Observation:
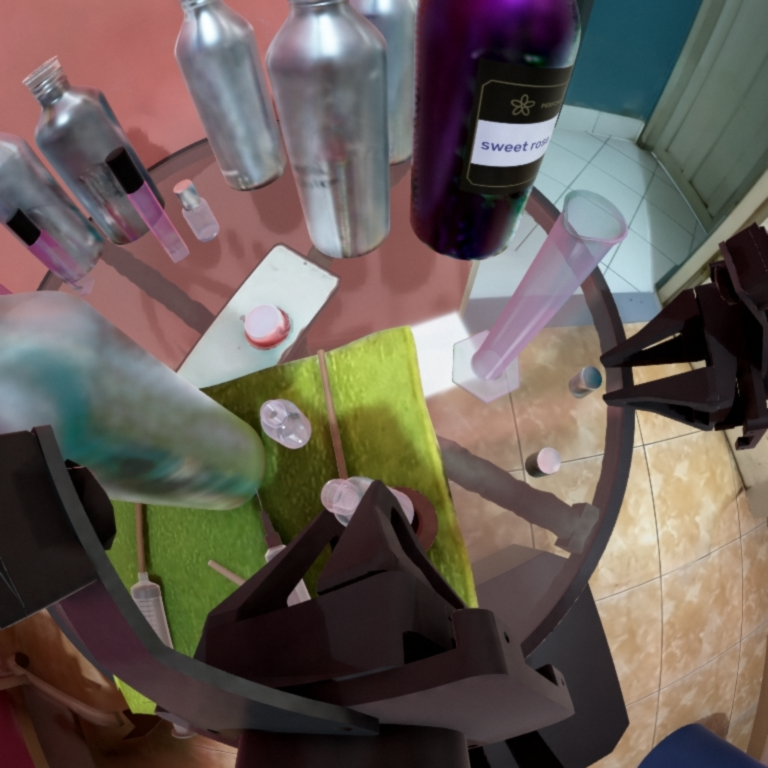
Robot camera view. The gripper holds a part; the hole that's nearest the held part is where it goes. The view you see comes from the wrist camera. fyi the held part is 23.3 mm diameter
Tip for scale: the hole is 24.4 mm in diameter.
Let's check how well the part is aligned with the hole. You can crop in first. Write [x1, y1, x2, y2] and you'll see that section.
[300, 430, 500, 630]
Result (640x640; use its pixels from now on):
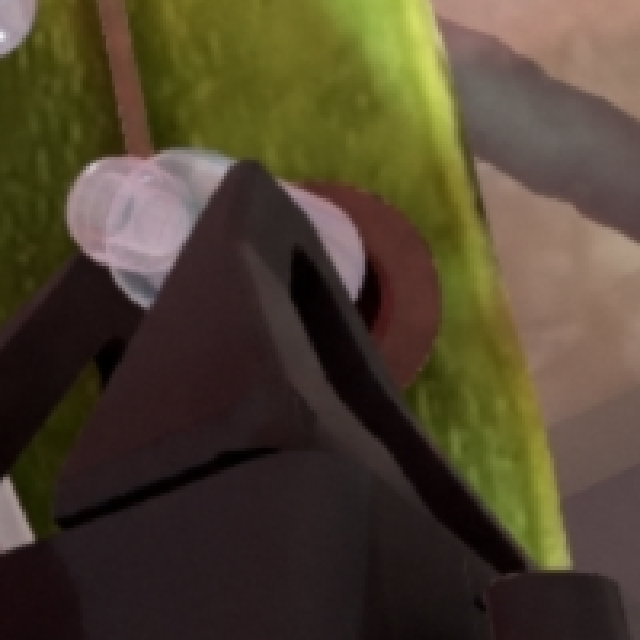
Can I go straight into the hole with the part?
Not yet. Tilt the part's rear end 27 deg to the right and 9 deg toward the bottom of the picture, pivoting on its leading end. Move the part 3 mm to the right and 6 mm toward the bottom of the picture. Then push it straight in.
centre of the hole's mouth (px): x=317, y=303
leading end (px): x=301, y=270
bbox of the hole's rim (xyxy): [241, 229, 392, 376]
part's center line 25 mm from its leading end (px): x=219, y=244
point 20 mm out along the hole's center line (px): x=319, y=309
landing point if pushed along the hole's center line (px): x=301, y=269
